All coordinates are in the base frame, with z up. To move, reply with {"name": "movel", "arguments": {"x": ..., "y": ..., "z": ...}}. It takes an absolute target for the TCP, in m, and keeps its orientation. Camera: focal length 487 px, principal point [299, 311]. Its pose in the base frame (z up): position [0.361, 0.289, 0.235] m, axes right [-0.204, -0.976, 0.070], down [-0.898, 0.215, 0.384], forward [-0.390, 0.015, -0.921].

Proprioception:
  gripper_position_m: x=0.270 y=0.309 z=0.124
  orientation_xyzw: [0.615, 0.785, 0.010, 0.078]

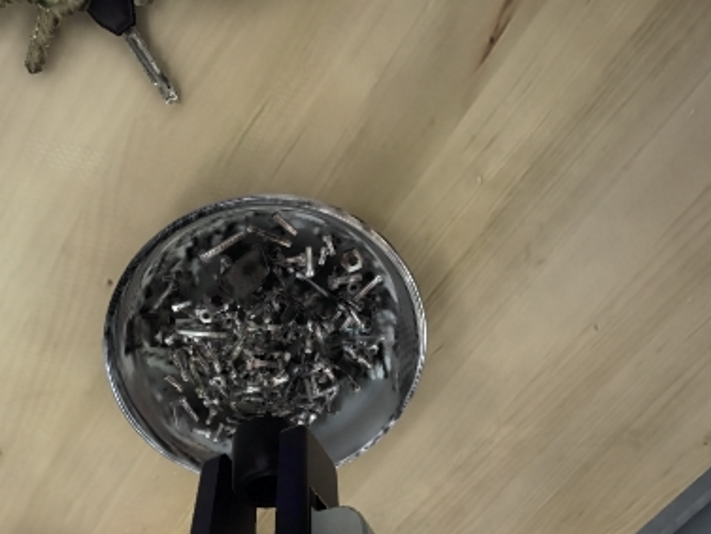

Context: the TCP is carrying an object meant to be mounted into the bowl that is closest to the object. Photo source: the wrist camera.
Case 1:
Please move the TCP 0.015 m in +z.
{"name": "movel", "arguments": {"x": 0.270, "y": 0.309, "z": 0.139}}
